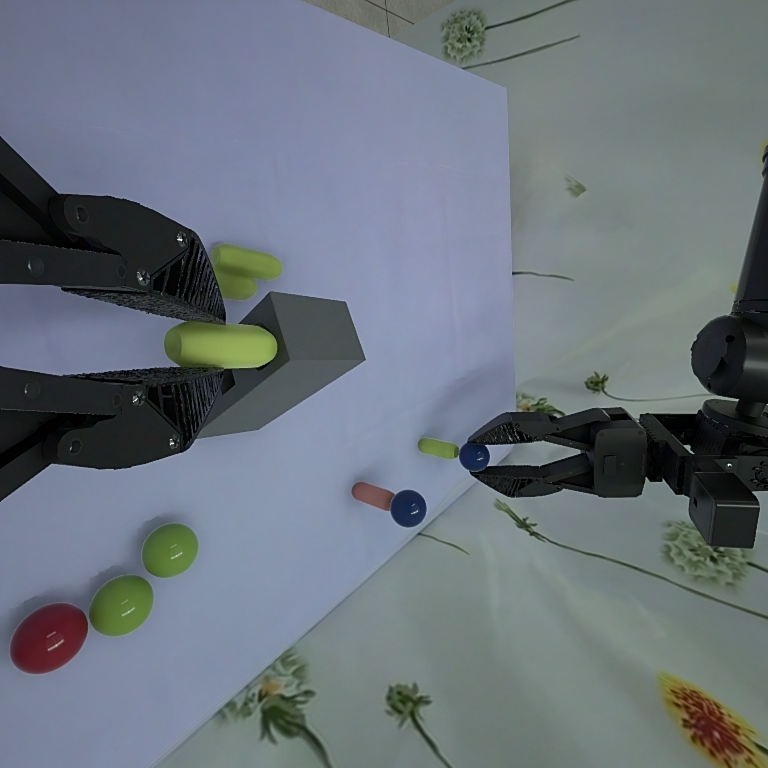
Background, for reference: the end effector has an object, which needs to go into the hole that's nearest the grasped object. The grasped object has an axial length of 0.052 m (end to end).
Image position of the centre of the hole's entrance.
(259, 346)
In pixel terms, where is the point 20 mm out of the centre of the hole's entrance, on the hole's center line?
(224, 345)
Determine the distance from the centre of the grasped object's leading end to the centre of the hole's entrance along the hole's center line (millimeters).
1 mm
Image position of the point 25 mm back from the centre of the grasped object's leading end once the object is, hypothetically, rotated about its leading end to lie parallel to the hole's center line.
(223, 346)
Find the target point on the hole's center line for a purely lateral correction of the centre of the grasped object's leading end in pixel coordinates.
(257, 346)
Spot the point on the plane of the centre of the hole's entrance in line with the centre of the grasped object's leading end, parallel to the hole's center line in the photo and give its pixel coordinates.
(270, 347)
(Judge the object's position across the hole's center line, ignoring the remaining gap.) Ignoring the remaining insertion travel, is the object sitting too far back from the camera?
No.
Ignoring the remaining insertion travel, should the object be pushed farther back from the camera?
Yes.
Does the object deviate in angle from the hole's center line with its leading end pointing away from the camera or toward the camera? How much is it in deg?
away, 9°
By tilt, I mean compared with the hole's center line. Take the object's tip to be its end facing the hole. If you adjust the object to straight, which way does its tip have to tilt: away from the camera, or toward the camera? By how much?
Toward the camera, 9 degrees
